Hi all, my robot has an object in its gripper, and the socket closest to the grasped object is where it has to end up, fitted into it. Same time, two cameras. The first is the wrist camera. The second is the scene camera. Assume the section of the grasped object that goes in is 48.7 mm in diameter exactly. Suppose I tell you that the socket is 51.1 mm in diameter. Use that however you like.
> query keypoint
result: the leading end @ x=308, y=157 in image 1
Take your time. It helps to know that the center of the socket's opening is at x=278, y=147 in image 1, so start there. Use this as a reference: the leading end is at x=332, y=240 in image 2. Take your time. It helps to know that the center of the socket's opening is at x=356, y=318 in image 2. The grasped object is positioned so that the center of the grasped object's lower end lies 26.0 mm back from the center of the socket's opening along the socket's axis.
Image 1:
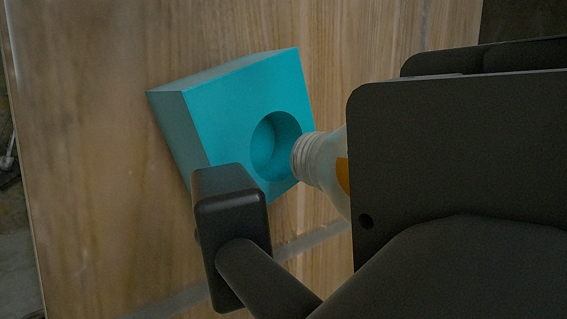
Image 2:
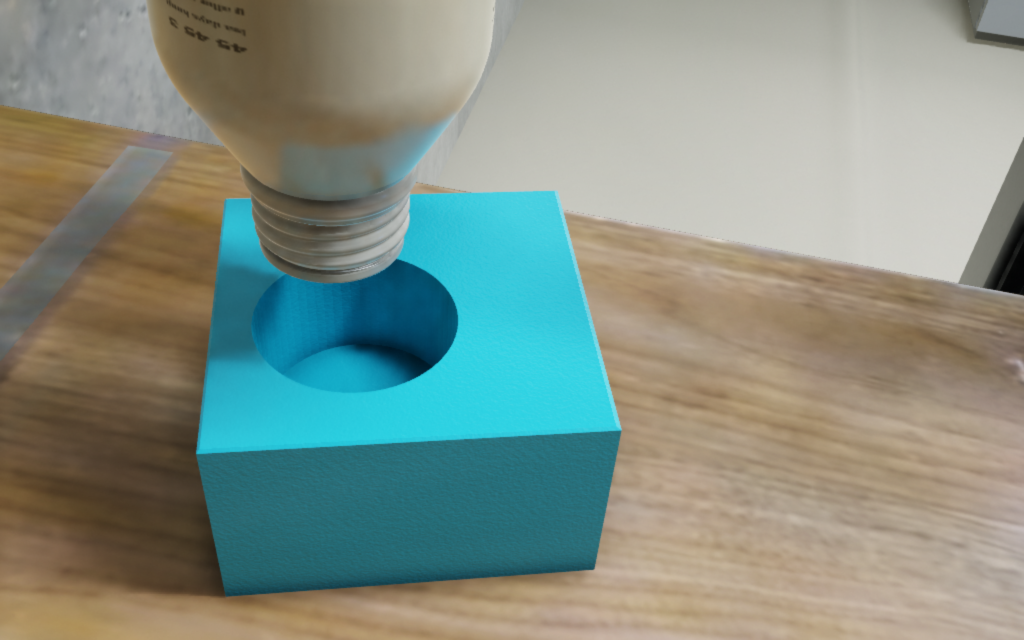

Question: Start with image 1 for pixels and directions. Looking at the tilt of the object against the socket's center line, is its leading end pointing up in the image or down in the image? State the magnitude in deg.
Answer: down, 0.3°
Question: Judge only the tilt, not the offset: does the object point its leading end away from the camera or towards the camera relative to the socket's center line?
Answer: away
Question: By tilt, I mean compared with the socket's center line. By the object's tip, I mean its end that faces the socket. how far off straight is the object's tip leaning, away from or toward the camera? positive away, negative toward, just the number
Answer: +2.2°
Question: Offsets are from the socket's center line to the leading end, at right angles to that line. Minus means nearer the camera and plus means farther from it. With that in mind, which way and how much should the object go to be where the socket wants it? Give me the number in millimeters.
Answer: -3 mm
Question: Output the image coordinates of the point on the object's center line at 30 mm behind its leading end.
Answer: x=344, y=164
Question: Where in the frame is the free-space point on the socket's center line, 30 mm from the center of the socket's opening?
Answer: x=310, y=152
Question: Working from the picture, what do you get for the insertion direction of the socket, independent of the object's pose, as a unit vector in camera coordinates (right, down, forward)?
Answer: [-0.68, -0.15, 0.72]
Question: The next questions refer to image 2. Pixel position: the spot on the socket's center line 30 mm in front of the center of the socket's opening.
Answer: x=351, y=222
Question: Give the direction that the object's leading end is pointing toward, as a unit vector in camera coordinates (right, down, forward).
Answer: [-0.08, 0.76, 0.65]
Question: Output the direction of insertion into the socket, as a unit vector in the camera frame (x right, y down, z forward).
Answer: [-0.06, 0.74, 0.67]
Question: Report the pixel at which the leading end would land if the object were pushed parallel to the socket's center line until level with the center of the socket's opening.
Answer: x=337, y=322
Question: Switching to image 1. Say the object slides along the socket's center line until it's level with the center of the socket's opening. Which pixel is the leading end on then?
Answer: x=281, y=152
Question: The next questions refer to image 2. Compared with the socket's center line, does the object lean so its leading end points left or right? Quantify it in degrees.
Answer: left, 1.5°
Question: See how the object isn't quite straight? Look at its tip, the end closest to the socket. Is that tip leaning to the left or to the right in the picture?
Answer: Left
